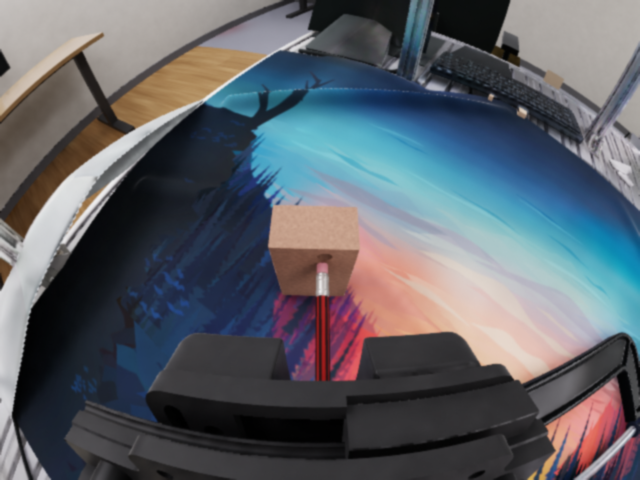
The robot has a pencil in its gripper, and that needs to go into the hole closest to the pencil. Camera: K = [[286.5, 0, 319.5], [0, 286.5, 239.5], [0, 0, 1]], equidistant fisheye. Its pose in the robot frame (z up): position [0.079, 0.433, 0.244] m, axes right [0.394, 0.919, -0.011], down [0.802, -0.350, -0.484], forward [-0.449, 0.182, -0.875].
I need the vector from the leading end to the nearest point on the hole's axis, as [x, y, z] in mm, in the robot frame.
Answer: [0.6, 1.4, 8.7]

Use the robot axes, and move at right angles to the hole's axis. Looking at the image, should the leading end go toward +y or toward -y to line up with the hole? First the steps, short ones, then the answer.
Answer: Move to the right ≈ 1.5 mm, along [0.41, 0.91, 0.00]
Move away from the viewer ≈ -8.7 mm, along [0.00, 0.00, -1.00]
y: 1.5 × 0.91 + -8.7 × 0.0 = 1.4 mm
=> +y

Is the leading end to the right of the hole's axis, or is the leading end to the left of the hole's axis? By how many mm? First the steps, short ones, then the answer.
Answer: Leading end at (322, 264), hole at (324, 256)
Gap along the axis ≈ 1.0 mm
Pushed straight in, it lands at (322, 262)
Its miss has a component of 2.5 px to the left
Scale that way ≈ 1.59 px/mm
Offset = 2.5 / 1.59 = 1.6 mm
=> 1.6 mm left

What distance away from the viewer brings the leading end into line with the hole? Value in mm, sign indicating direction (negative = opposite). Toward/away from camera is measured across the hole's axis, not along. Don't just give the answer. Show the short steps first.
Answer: Leading end at (322, 264), hole at (324, 256)
Gap along the axis ≈ 1.0 mm
Pushed straight in, it lands at (322, 262)
Its miss has a component of 5.8 px away from the viewer
Scale that way ≈ 0.67 px/mm
Offset = 5.8 / 0.67 = 8.7 mm
=> -8.7

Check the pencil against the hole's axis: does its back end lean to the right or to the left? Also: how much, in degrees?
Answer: 1 deg right

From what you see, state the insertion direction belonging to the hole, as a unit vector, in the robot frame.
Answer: [-0.91, 0.41, 0.00]

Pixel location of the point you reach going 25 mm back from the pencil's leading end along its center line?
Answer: (322, 301)

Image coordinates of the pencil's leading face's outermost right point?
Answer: (328, 264)

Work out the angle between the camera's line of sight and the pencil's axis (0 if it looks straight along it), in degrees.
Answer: 66

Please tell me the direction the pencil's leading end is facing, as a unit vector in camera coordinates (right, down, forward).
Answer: [0.00, -0.88, 0.48]

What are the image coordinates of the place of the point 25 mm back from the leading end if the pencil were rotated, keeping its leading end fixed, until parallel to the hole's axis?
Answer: (321, 301)
